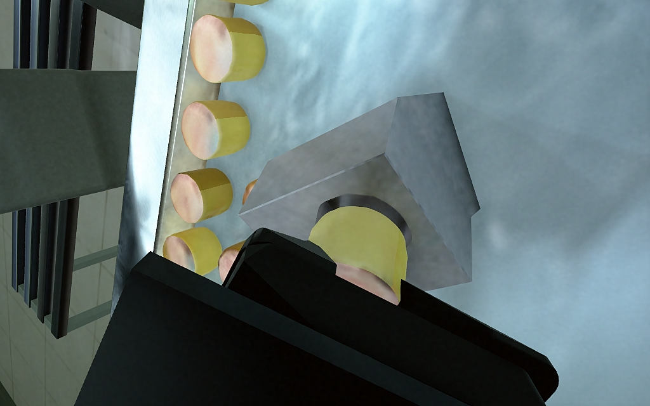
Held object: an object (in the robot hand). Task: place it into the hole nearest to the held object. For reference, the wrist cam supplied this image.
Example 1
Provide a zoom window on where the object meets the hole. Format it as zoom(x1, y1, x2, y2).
zoom(290, 130, 450, 290)
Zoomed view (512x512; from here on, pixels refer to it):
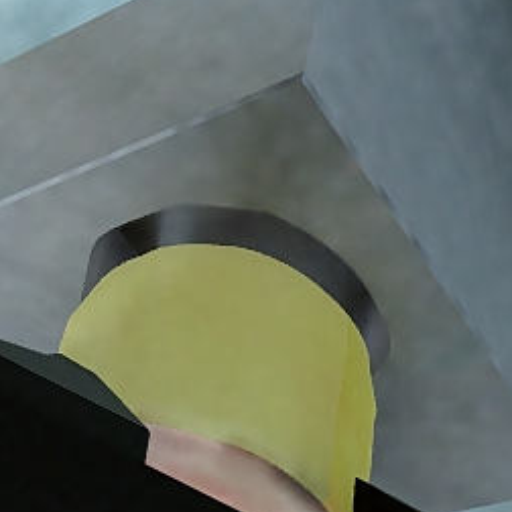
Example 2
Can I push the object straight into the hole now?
Yes. It's lined up and straight, so guide it straight in.
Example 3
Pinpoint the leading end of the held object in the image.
(226, 334)
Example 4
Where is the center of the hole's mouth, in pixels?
(231, 320)
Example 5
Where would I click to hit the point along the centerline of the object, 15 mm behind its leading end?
(204, 423)
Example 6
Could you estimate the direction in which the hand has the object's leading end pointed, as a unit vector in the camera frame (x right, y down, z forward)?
[0.24, -0.65, 0.73]
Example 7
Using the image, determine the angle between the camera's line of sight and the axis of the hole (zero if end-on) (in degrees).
46°
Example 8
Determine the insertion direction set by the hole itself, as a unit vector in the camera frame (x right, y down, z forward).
[0.23, -0.65, 0.72]
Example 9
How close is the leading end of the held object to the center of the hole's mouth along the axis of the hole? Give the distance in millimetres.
2.3 mm
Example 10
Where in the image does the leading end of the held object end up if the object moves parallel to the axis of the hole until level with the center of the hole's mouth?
(229, 322)
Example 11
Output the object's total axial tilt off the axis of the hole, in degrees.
1°
